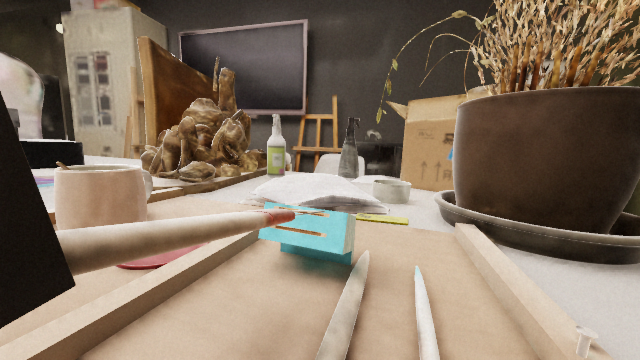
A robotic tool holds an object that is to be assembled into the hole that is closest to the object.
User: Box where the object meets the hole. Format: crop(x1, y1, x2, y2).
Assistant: crop(160, 70, 370, 280)
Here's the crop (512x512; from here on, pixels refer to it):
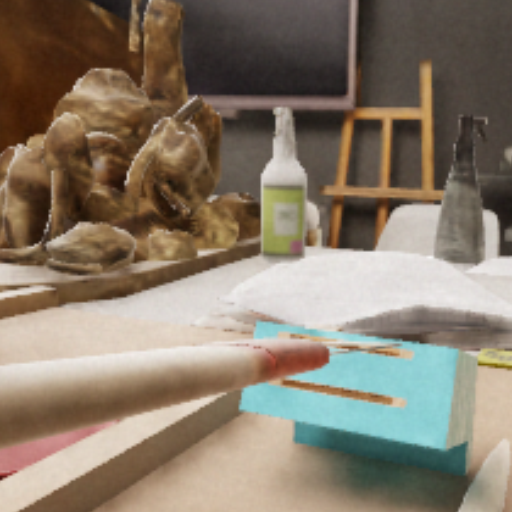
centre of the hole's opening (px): (342, 344)
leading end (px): (348, 343)
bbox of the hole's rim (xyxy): [289, 334, 399, 355]
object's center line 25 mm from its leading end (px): (320, 348)
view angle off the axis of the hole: 21.8 deg
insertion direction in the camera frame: [0.28, 0.21, 0.93]
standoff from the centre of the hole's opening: 0.2 mm
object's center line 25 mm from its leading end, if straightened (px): (321, 336)
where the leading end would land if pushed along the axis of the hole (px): (348, 343)
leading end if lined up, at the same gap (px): (342, 344)

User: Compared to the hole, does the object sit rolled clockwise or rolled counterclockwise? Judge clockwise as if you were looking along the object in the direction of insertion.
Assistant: counterclockwise

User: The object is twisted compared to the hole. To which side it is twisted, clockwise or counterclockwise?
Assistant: Counterclockwise

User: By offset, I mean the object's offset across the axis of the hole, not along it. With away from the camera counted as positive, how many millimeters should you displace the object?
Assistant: 2.1 mm

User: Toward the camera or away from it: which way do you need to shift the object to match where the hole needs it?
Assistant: Away

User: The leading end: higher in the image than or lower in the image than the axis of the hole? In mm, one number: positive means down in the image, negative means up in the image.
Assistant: -0.9

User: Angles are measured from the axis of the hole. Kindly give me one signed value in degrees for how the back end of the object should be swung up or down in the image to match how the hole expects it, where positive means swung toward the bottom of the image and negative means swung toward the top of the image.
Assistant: -8.9°

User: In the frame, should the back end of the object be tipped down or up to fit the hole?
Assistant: up
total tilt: 9.0 deg
